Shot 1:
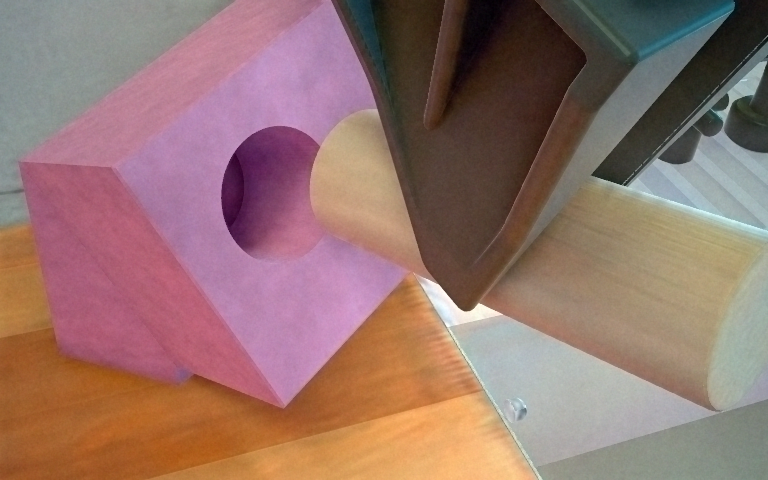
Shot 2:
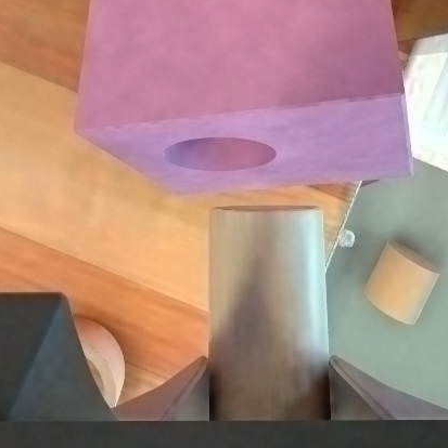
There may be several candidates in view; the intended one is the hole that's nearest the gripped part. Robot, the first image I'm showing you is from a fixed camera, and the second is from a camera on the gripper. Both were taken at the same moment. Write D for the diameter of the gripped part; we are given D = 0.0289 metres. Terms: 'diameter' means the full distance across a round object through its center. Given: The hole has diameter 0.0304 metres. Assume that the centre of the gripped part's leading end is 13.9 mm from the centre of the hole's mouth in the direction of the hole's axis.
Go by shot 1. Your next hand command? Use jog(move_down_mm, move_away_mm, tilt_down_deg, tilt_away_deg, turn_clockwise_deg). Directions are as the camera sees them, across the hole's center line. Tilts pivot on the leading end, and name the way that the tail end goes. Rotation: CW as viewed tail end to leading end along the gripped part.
jog(5.8, -10.3, -13, -6, 0)

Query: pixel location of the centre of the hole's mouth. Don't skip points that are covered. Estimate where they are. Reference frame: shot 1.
[281, 195]

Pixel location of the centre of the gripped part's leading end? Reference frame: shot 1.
[359, 174]

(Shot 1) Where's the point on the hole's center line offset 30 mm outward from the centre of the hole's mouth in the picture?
[369, 203]

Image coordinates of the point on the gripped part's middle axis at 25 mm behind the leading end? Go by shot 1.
[444, 207]

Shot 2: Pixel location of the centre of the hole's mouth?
[219, 155]

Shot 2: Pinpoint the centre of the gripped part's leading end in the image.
[265, 206]

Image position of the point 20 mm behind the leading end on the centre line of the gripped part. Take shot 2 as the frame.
[267, 291]

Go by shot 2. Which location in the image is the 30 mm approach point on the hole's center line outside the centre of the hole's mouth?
[219, 275]

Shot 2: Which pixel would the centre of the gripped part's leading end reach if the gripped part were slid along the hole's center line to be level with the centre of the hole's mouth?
[263, 153]

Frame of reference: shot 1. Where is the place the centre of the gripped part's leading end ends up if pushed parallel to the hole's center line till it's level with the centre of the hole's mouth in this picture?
[320, 172]
